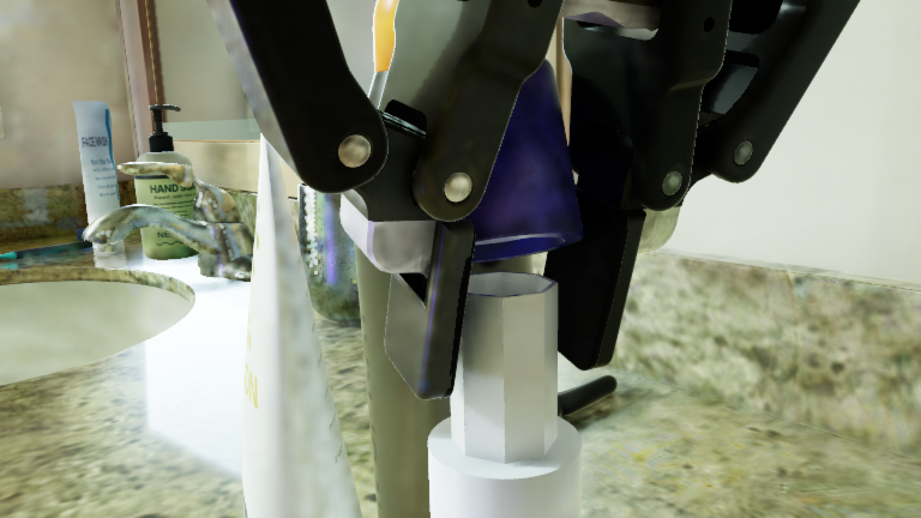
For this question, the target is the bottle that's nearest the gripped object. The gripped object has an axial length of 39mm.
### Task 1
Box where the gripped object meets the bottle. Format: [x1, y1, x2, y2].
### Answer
[360, 140, 610, 390]
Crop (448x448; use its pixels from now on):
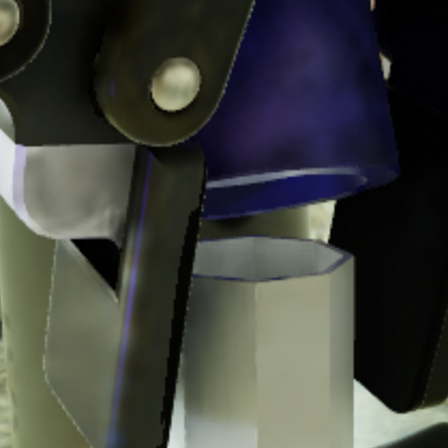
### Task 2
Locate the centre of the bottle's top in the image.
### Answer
[254, 256]
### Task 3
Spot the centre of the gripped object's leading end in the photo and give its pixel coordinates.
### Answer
[253, 197]
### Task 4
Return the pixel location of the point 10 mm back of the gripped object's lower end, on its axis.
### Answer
[241, 115]
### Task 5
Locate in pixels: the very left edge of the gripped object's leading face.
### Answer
[107, 217]
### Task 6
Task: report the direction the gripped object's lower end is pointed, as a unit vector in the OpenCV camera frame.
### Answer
[0.13, 0.98, -0.13]
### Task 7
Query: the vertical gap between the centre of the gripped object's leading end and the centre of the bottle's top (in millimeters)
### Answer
7.3
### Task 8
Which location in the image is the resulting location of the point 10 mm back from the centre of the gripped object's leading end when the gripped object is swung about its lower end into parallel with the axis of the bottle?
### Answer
[252, 113]
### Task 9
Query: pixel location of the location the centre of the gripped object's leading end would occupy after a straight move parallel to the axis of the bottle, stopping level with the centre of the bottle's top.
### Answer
[254, 257]
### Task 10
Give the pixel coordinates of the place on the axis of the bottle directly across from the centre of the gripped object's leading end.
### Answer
[253, 196]
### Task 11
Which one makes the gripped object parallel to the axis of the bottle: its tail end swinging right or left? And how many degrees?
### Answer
7.2° right
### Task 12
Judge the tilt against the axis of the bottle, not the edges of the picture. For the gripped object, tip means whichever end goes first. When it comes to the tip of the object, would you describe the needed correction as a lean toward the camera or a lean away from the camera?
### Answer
Away
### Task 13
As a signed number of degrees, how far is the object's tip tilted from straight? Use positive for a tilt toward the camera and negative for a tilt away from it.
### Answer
+18.8°
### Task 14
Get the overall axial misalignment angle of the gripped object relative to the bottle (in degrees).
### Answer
20.1
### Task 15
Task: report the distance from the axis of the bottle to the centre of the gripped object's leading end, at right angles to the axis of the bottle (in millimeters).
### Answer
0.5
